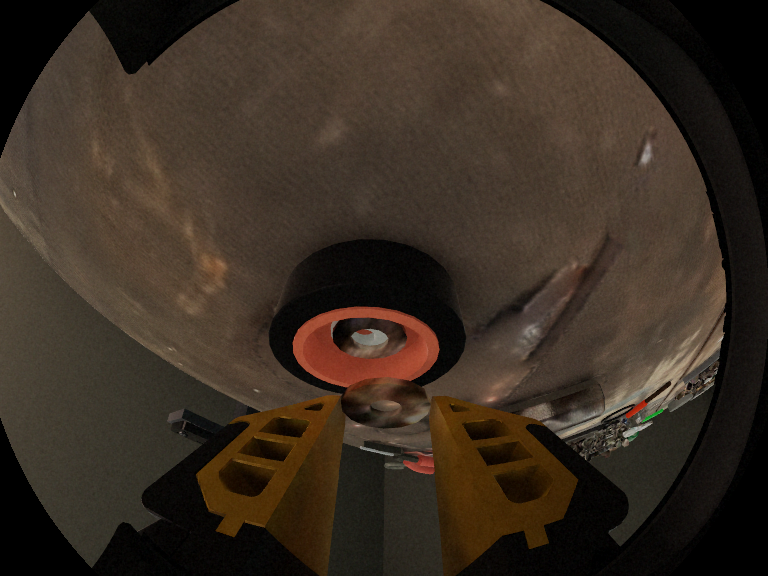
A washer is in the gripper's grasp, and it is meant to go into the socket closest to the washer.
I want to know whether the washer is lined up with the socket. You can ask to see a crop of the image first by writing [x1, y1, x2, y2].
[190, 220, 510, 540]
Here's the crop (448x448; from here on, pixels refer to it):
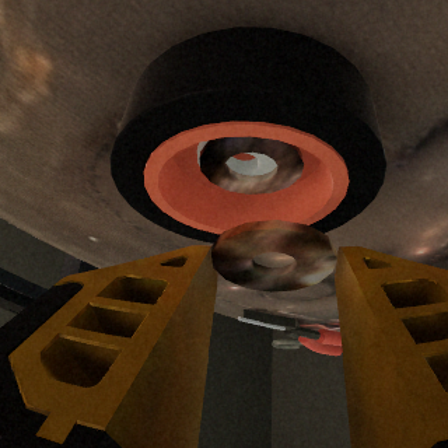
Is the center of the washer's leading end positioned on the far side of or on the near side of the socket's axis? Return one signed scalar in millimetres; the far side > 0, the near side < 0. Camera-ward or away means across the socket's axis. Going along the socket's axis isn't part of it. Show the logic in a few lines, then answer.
Leading end at (273, 256), socket at (244, 193)
Gap along the axis ≈ 14.1 mm
Pushed straight in, it lands at (274, 206)
Its miss has a component of 12.3 px to the far side
Scale that way ≈ 1.94 px/mm
Offset = 12.3 / 1.94 = 6.3 mm
Answer: +6.3
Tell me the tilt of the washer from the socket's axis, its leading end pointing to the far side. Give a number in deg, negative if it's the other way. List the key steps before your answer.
If it were straight, the washer would be seen about 68° from end-on
It's seen about 58° from end-on
Its back end leans 68 - 58 = 10° to the near side, so its leading end points to the far side
Answer: +10
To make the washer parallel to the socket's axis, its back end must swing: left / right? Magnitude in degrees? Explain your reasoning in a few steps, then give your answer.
Leading end at (273, 256)
10 mm back along its center line: (273, 292)
If it were straight, that would be at (273, 295)
The difference has a component of 0.5 px left
At about 4.38 px/mm, that's 0.5 / 4.38 = 0.1 mm
Its back end leans asin(0.1 / 10) = 1° that way, so its leading end points right
Answer: 1° right
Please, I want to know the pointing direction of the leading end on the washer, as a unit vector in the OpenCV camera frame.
[0.01, -0.56, 0.83]
